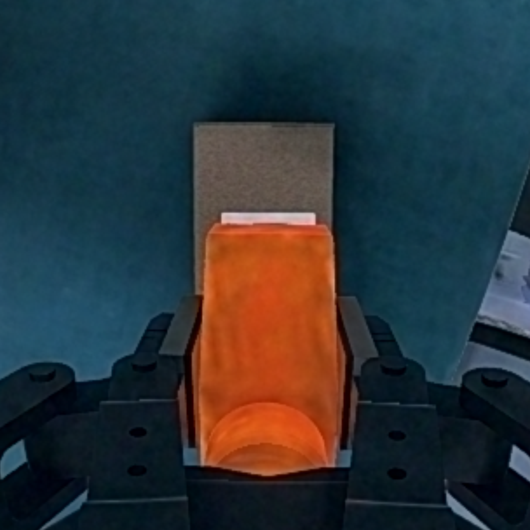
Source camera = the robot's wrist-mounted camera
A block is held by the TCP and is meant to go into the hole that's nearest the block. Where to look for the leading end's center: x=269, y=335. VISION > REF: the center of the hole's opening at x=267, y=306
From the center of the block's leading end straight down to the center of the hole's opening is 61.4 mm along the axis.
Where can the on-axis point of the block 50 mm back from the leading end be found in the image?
x=268, y=409
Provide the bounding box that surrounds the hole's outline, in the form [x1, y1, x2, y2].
[226, 222, 310, 384]
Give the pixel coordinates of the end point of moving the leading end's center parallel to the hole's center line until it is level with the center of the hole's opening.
x=269, y=285
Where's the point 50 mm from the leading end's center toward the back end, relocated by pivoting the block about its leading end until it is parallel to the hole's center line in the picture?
x=269, y=411
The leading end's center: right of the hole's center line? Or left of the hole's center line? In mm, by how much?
right, 1 mm
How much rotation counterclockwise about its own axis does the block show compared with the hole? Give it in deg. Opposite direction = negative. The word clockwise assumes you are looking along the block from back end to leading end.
0
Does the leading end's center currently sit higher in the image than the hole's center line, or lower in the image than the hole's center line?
higher
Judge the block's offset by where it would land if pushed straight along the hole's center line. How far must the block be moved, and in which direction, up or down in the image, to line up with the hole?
8 mm down
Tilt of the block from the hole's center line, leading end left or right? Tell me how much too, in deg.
0 deg
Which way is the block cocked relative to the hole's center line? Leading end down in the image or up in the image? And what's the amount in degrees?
0 deg
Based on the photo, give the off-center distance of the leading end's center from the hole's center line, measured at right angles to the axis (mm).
8 mm
